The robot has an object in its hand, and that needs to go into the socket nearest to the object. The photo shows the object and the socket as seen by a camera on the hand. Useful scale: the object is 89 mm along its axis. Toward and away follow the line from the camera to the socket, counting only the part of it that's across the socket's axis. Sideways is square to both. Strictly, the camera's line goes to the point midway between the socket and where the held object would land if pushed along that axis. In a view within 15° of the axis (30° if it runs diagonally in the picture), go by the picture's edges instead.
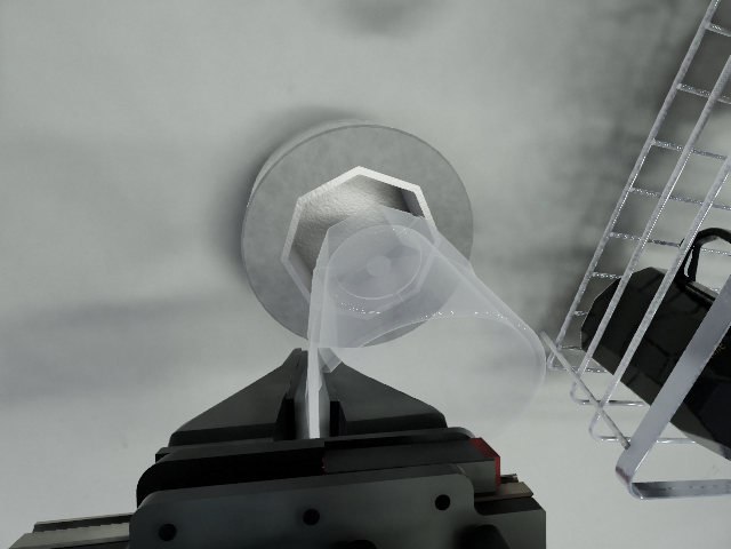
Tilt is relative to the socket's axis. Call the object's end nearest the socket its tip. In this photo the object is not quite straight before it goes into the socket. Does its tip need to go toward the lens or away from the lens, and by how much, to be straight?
Away from the lens, 9.6°

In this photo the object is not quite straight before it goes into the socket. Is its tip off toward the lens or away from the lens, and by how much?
Toward the lens, 9.6°

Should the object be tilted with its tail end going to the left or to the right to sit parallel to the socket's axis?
right

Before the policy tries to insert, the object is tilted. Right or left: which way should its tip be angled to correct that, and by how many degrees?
Left, 5.5 degrees

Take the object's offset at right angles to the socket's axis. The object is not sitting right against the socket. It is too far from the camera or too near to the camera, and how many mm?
Too far from the camera, by 7.1 mm.

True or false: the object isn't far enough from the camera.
False

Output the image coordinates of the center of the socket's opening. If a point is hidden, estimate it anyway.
[363, 249]

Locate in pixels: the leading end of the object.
[377, 262]

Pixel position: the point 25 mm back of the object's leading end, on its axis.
[387, 291]

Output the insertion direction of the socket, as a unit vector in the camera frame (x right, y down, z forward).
[-0.19, -0.41, 0.89]

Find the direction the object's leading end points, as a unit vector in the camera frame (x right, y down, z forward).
[-0.17, -0.58, 0.80]

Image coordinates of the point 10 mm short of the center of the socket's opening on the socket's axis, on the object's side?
[367, 256]

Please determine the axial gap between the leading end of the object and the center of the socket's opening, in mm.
6.5 mm

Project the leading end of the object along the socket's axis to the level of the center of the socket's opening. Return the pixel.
[374, 257]

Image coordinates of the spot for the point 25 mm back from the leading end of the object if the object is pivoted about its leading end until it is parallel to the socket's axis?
[389, 282]
